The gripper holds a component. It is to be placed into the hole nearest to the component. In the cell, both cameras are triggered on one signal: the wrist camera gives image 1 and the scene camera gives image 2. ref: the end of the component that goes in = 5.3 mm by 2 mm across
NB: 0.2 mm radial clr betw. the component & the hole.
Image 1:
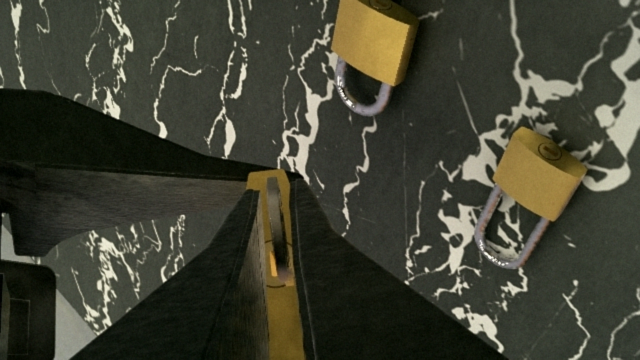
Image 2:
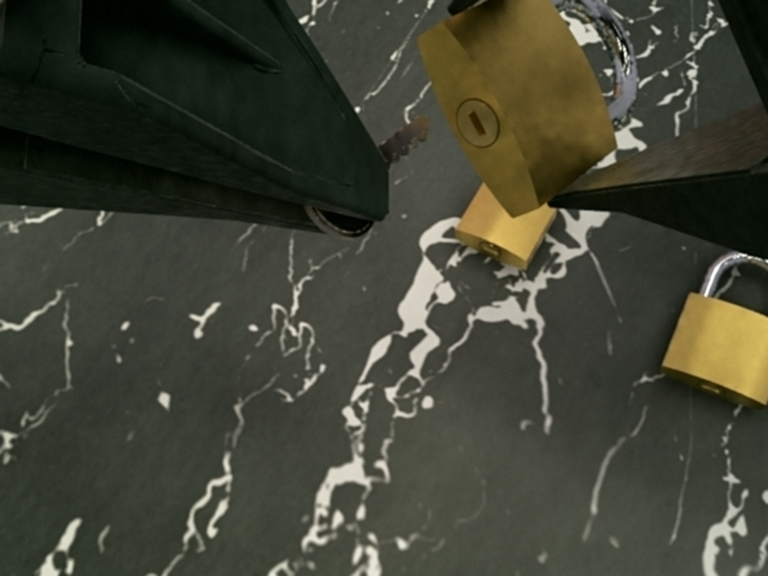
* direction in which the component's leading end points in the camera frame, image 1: [0.02, 0.39, 0.92]
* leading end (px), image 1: [289, 279]
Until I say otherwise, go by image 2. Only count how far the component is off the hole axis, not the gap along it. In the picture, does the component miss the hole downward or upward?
It misses upward in the picture.
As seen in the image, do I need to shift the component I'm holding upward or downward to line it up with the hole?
downward
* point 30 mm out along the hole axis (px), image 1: [264, 234]
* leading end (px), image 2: [426, 120]
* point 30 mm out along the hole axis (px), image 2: [397, 174]
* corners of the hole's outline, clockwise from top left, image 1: [269, 251], [279, 249], [281, 275], [272, 276]
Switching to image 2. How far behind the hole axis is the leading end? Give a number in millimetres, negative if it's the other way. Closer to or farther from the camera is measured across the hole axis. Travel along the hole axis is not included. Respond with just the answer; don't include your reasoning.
3.0
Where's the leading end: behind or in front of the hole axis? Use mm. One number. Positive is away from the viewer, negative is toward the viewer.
3.0
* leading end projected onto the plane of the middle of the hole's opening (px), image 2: [454, 104]
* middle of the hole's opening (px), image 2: [477, 123]
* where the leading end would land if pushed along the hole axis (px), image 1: [292, 287]
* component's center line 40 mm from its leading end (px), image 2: [315, 208]
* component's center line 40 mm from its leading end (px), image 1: [275, 217]
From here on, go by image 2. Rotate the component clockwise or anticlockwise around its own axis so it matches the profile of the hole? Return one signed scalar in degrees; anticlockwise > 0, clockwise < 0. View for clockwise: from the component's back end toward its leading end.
-2
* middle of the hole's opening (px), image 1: [275, 263]
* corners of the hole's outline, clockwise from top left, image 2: [466, 113], [474, 109], [487, 134], [480, 137]
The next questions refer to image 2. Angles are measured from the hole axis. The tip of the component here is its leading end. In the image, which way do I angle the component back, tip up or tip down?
Tip down
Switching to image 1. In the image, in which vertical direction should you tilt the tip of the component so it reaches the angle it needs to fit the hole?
Up
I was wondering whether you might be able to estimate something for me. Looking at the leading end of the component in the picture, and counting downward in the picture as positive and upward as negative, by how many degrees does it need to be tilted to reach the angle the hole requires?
-5°
